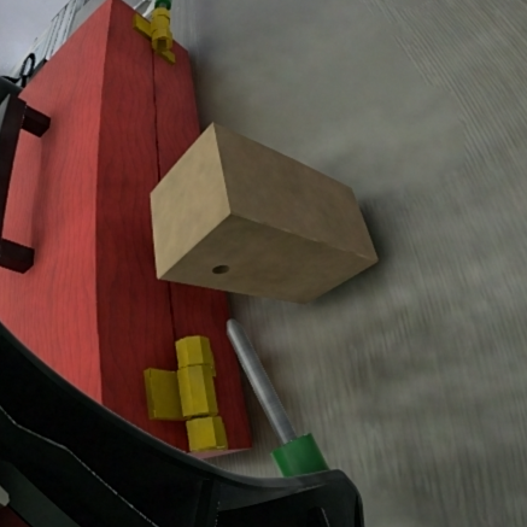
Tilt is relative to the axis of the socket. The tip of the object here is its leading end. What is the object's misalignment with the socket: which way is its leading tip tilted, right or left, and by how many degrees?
Left, 14.3 degrees
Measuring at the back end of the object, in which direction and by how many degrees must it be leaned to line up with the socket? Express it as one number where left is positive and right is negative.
+14.3°
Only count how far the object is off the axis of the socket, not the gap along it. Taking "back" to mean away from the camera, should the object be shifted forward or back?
forward
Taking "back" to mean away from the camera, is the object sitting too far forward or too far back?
too far back
